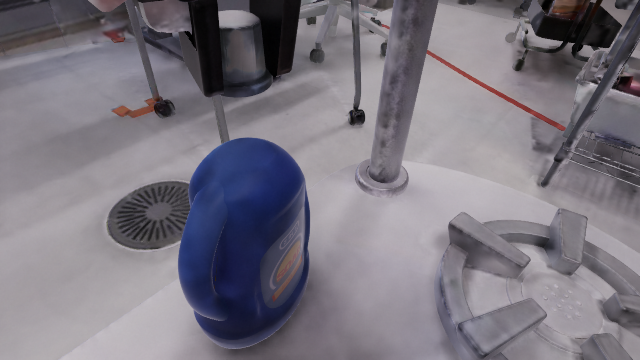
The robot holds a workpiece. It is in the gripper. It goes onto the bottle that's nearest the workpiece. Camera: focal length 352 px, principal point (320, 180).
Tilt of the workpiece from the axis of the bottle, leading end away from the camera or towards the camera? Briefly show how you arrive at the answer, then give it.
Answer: If it were straight, the workpiece would be seen about 65° from end-on
It's seen about 63° from end-on
Its upper end leans 65 - 63 = 2° towards the camera, so its leading end points away from the camera
Answer: Away
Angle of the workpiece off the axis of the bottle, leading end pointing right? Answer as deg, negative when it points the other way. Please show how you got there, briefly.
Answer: Leading end at (239, 81)
20 mm back along its center line: (234, 29)
If it were straight, that would be at (233, 28)
The difference has a component of 0.2 px right
At about 2.87 px/mm, that's 0.2 / 2.87 = 0.1 mm
Its upper end leans asin(0.1 / 20) = 0° that way
Answer: 0
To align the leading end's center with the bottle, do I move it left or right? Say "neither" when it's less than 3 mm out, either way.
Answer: neither
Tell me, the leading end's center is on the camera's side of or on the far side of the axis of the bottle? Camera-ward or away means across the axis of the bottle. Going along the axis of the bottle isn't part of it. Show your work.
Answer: Leading end at (239, 81), bottle at (244, 153)
Gap along the axis ≈ 22.8 mm
Pushed straight on, it lands at (244, 130)
Its miss has a component of 22.4 px away from the camera
Scale that way ≈ 1.34 px/mm
Offset = 22.4 / 1.34 = 16.7 mm
Answer: Far side
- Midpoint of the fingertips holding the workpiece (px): (238, 69)
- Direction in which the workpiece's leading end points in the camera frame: [-0.06, 0.74, 0.68]
